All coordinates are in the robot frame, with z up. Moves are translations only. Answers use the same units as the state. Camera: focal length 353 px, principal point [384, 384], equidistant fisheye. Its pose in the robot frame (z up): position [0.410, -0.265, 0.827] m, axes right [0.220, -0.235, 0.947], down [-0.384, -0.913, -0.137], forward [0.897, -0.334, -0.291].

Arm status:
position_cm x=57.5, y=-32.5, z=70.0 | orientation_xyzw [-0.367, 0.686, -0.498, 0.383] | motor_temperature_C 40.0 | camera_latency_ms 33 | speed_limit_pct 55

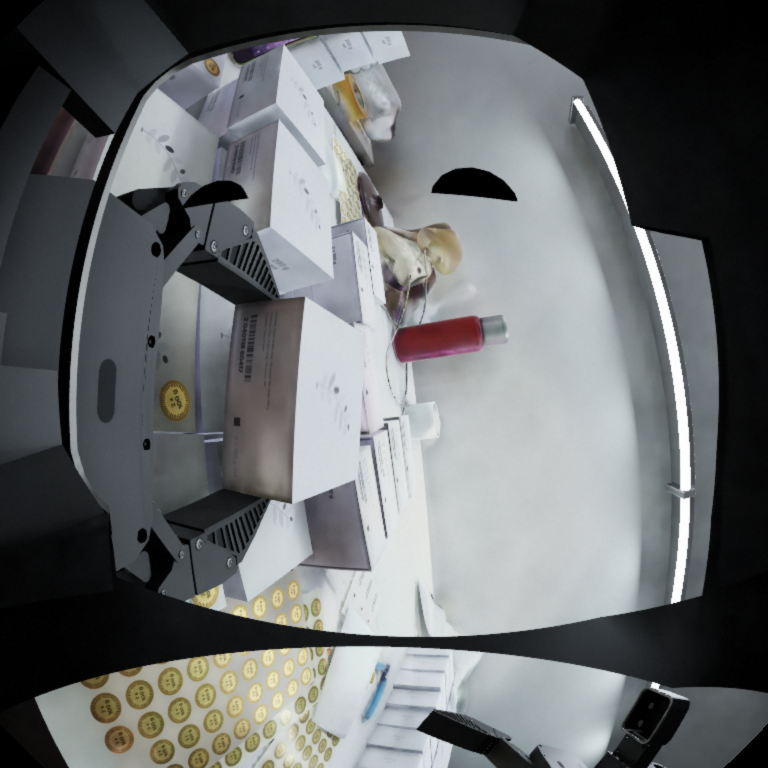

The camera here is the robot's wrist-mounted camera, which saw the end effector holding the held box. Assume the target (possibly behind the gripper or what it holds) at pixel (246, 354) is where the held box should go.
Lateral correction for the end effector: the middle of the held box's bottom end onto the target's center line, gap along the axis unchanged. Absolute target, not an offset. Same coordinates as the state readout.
x=58.6, y=-29.4, z=70.0
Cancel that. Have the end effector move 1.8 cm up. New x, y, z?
x=57.5, y=-32.5, z=71.8
